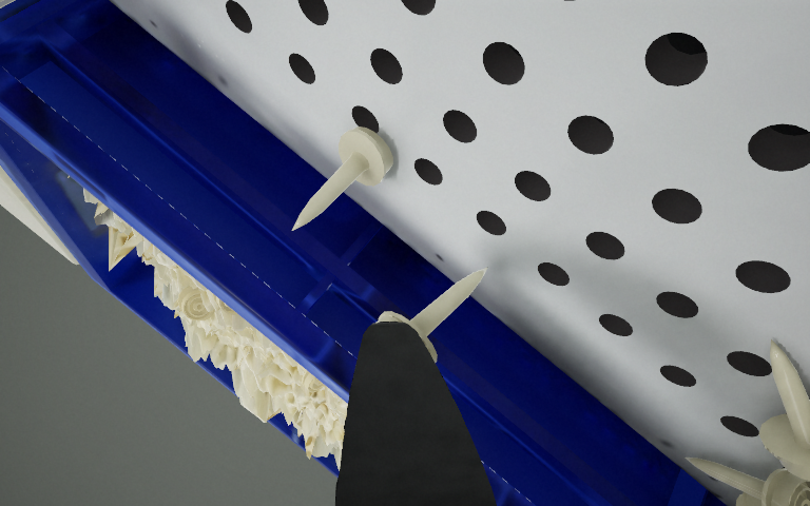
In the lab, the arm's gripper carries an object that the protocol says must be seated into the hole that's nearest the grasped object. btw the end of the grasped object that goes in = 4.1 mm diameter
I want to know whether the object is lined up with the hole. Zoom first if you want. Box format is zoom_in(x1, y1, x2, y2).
zoom_in(380, 180, 580, 380)
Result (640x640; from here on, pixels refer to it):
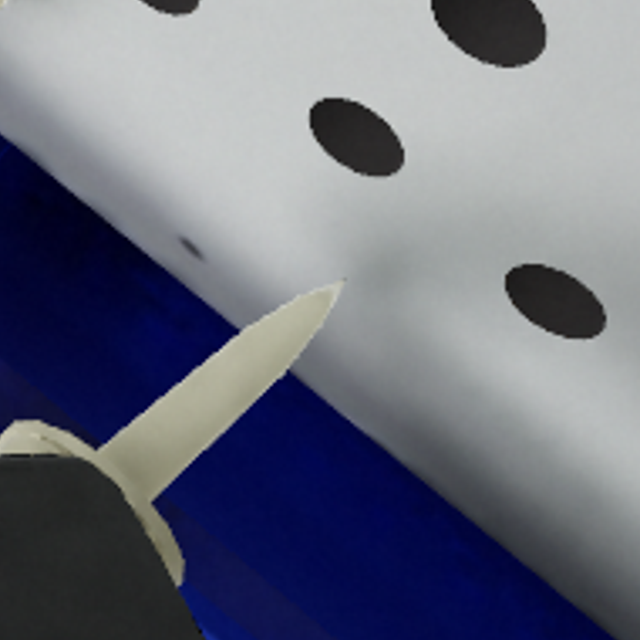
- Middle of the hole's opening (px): (355, 137)
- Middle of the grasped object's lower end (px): (347, 277)
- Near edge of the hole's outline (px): (373, 110)
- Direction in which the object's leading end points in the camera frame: [0.72, -0.56, 0.41]
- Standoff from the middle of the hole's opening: 13.2 mm
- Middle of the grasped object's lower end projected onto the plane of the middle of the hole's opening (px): (415, 177)
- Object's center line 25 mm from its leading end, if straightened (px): (200, 490)
